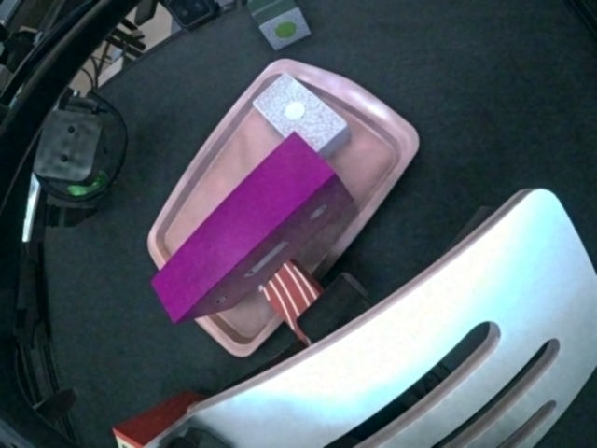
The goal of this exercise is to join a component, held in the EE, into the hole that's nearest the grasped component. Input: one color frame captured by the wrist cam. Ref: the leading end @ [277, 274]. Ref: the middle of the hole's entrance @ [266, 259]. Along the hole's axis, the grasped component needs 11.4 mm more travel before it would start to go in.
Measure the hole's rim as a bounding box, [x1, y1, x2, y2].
[246, 244, 286, 274]
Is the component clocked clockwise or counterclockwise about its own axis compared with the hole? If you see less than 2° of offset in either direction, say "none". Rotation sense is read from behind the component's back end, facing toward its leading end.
counterclockwise
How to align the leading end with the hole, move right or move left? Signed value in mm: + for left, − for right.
0.0
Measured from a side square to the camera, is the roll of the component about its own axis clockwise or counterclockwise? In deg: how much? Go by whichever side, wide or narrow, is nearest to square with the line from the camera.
counterclockwise, 26°
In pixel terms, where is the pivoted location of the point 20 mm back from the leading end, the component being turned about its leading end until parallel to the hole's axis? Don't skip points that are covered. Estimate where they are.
[298, 301]
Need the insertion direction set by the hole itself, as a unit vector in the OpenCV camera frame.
[-0.61, -0.74, 0.29]
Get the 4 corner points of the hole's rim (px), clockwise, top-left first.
[246, 274], [279, 244], [286, 244], [254, 273]
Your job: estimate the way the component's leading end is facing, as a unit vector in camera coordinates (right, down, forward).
[-0.64, -0.66, 0.38]
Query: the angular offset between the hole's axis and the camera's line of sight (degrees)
75°
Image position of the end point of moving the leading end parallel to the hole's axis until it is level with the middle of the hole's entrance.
[266, 259]
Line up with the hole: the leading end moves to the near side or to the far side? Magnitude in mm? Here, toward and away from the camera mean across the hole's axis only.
Unclear from this view: somewhere between 5.0 mm to the near side and 5.0 mm to the far side. A closer look or another angle would help.
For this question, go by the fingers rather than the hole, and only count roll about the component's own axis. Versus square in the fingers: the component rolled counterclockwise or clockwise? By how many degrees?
counterclockwise, 6°
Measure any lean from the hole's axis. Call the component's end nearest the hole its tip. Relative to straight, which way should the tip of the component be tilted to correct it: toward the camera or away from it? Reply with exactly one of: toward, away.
toward
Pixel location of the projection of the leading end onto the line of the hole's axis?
[277, 274]
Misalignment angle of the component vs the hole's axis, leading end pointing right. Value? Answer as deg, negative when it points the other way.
-3
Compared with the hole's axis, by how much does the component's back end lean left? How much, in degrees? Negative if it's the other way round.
-3
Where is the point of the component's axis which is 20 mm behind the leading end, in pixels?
[299, 300]
